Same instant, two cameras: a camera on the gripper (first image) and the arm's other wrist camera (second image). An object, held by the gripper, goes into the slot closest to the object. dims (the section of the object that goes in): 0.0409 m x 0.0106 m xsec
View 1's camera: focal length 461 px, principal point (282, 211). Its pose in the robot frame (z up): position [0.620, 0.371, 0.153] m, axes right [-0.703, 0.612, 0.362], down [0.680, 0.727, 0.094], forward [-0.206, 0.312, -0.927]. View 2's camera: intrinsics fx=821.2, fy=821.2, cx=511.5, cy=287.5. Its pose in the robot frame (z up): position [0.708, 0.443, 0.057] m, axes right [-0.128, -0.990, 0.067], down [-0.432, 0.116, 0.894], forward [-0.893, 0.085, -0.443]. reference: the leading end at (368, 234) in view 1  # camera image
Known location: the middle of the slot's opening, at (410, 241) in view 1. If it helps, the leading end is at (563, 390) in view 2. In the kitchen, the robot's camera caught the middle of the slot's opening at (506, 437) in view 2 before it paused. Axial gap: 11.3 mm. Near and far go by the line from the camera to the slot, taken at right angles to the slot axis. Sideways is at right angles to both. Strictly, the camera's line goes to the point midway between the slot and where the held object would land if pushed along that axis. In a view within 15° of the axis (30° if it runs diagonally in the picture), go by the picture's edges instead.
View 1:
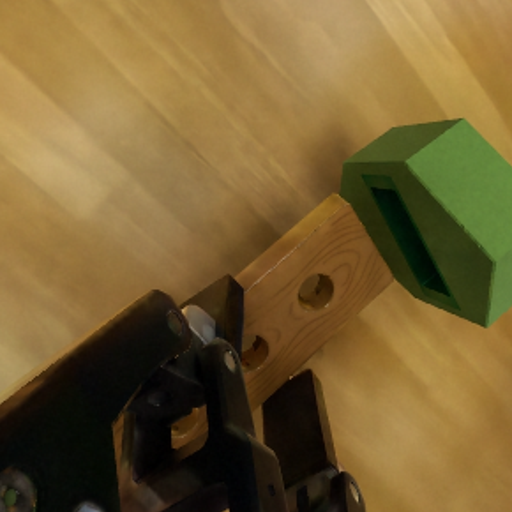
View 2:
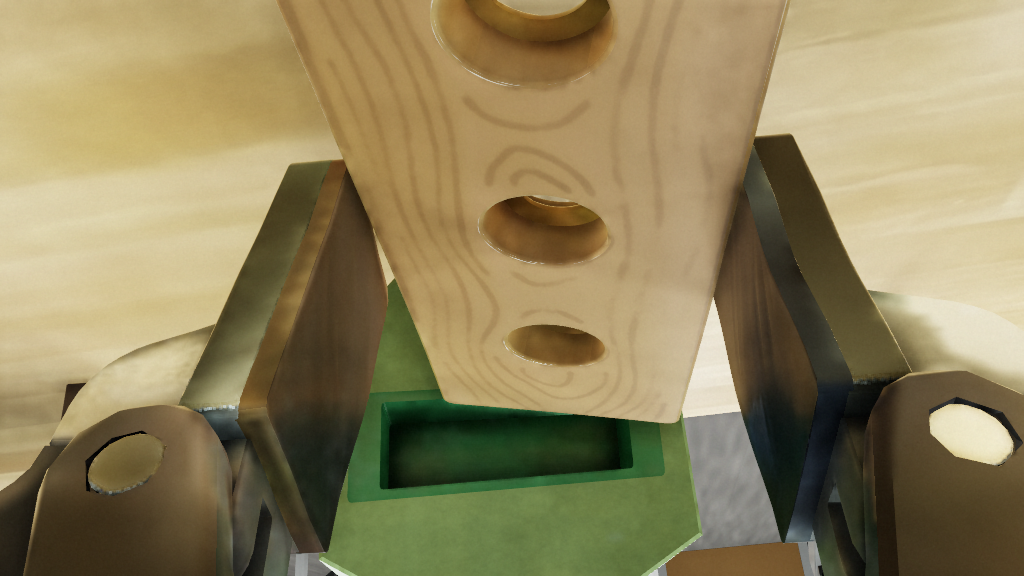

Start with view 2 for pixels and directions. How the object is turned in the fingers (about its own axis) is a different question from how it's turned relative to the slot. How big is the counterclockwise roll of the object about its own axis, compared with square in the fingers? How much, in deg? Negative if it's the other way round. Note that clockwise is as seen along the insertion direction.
-9
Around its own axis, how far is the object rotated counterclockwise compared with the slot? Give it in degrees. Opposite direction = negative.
-13
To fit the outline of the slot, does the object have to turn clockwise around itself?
no
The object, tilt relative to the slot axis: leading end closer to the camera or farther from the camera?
closer
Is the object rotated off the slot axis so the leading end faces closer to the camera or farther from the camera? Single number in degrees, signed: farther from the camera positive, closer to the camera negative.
-2
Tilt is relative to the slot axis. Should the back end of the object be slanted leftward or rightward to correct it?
It should be slanted rightward.
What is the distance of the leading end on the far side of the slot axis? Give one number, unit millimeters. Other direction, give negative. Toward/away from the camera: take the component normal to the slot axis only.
7
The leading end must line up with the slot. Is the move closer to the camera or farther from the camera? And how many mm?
7 mm closer
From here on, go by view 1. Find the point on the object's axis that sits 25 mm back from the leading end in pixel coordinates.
(317, 280)
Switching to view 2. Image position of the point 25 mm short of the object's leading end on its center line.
(558, 327)
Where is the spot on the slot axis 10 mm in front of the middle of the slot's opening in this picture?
(507, 421)
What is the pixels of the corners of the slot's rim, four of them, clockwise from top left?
(380, 402), (624, 389), (635, 473), (379, 489)
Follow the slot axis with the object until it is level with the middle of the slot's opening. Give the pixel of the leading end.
(558, 410)
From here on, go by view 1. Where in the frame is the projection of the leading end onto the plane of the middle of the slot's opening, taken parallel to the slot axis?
(390, 217)
